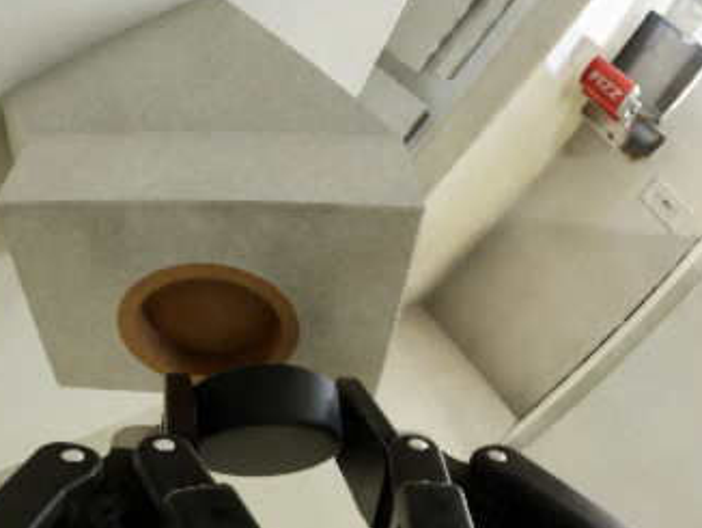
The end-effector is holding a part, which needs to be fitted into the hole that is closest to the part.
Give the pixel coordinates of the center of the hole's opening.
(207, 331)
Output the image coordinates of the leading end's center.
(261, 397)
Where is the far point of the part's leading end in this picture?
(255, 427)
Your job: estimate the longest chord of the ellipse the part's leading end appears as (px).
151 px
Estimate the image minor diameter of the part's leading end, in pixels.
66 px
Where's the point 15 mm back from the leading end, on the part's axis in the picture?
(264, 447)
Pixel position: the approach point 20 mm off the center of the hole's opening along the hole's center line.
(201, 386)
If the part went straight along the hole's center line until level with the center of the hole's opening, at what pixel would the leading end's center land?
(263, 349)
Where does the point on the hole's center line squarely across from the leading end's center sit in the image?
(202, 379)
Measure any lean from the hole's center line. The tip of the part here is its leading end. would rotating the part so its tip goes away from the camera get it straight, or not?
yes
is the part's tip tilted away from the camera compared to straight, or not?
no
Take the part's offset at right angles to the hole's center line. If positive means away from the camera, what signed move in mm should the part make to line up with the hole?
-6.4 mm
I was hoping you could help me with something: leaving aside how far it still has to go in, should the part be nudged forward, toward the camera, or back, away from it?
forward
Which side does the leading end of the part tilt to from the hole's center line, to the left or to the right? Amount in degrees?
Left, 5.5°
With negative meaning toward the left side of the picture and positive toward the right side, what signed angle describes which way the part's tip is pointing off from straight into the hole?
-5.5°
